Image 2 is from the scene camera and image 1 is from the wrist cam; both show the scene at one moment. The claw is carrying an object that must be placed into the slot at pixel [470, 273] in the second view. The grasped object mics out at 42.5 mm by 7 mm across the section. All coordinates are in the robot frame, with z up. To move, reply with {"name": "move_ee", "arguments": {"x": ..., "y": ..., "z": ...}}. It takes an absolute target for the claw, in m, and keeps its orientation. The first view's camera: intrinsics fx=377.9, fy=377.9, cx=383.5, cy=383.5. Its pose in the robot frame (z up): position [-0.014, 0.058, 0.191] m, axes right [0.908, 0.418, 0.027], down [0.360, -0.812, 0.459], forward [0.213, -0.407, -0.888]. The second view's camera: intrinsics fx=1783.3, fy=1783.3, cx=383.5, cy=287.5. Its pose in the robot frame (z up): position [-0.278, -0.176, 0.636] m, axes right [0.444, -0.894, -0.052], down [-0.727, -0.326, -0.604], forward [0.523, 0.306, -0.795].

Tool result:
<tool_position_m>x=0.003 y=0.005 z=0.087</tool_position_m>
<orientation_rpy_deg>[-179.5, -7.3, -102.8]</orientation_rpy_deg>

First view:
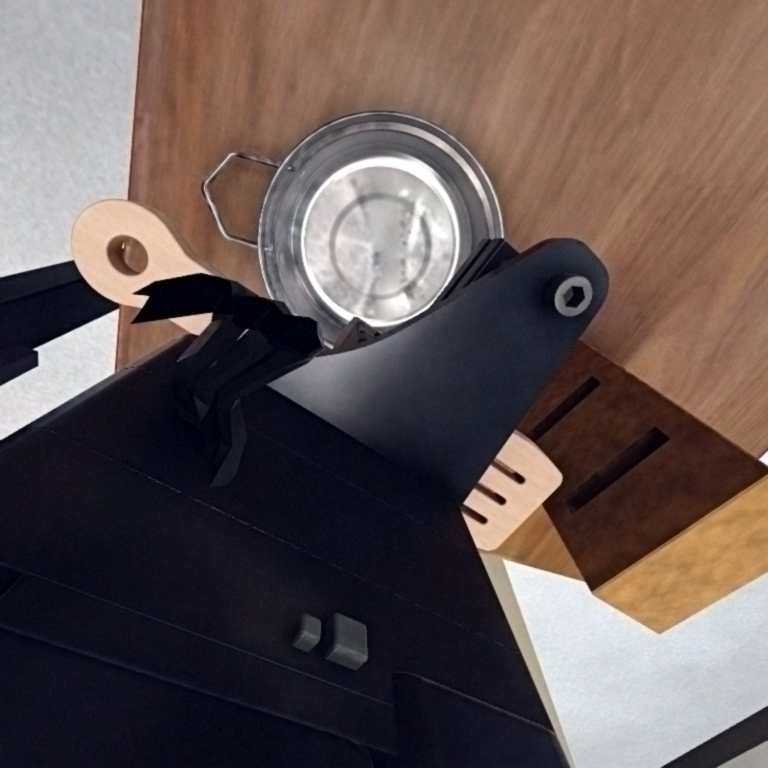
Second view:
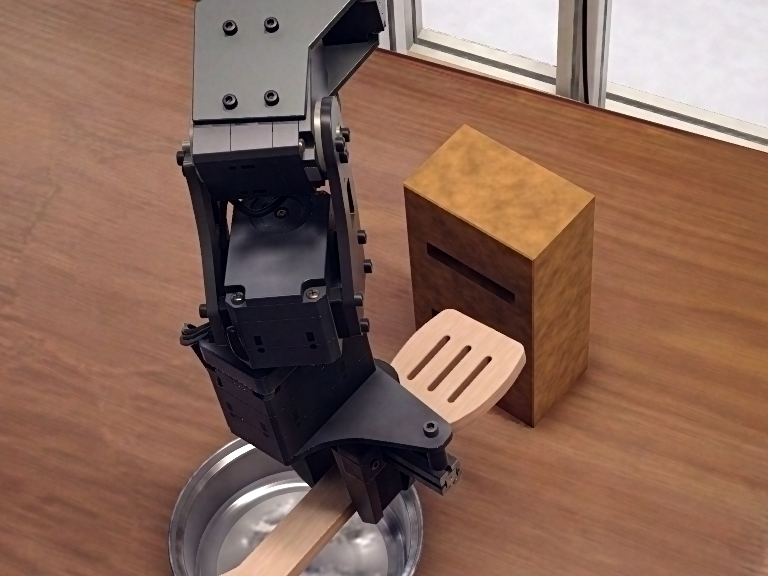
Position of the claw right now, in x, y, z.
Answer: x=0.003 y=0.005 z=0.087

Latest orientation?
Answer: [-179.5, -7.3, -102.8]
